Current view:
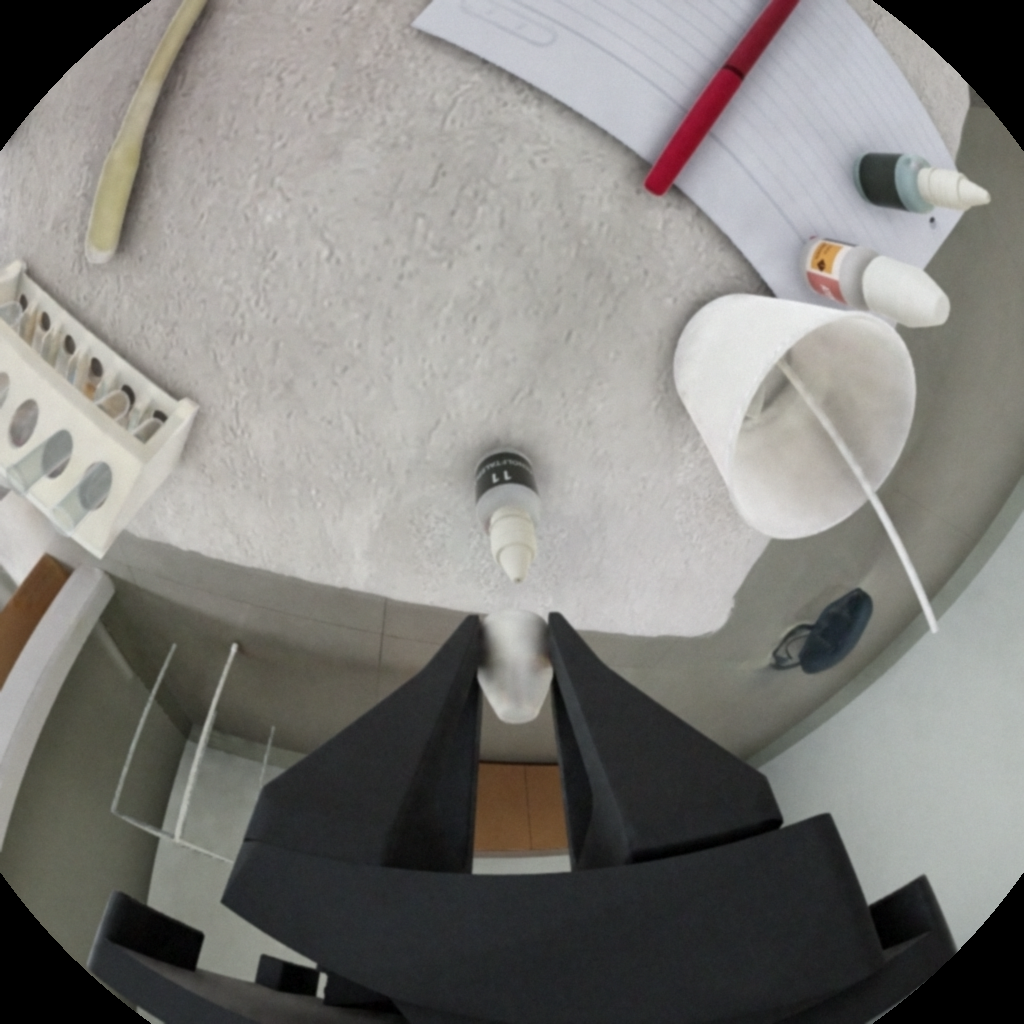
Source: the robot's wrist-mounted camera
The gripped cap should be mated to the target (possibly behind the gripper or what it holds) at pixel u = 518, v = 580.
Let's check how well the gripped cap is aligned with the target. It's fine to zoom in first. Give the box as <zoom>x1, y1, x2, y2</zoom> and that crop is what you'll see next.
<zoom>390, 520, 640, 770</zoom>
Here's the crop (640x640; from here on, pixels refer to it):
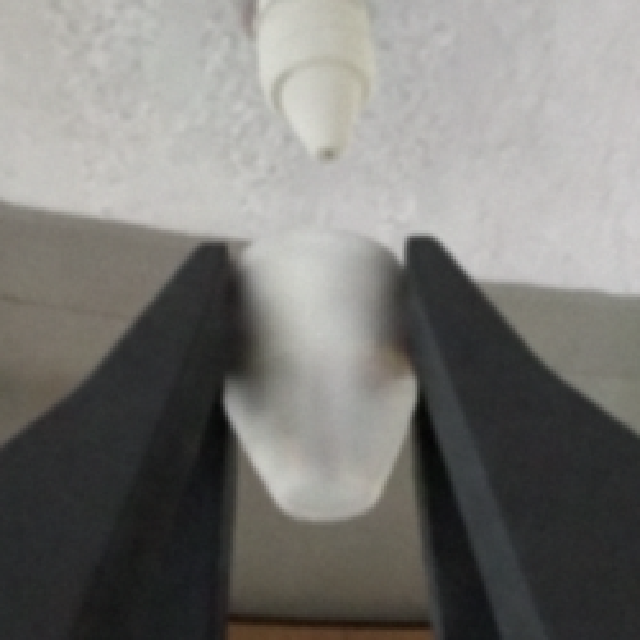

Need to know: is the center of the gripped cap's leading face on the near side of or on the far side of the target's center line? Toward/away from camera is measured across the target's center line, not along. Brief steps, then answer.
Leading end at (313, 286), target at (328, 154)
Gap along the axis ≈ 12.4 mm
Pushed straight on, it lands at (307, 198)
Its miss has a component of 41.9 px to the far side
Scale that way ≈ 6.07 px/mm
Offset = 41.9 / 6.07 = 6.9 mm
Answer: Far side

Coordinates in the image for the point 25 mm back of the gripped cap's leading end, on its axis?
(327, 496)

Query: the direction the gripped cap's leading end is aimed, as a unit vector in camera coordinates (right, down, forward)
[-0.05, -0.57, 0.82]

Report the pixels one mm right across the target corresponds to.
9.3

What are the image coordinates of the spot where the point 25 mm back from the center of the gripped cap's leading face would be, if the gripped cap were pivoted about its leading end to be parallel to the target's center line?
(329, 501)

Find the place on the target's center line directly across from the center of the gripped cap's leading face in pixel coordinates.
(337, 243)
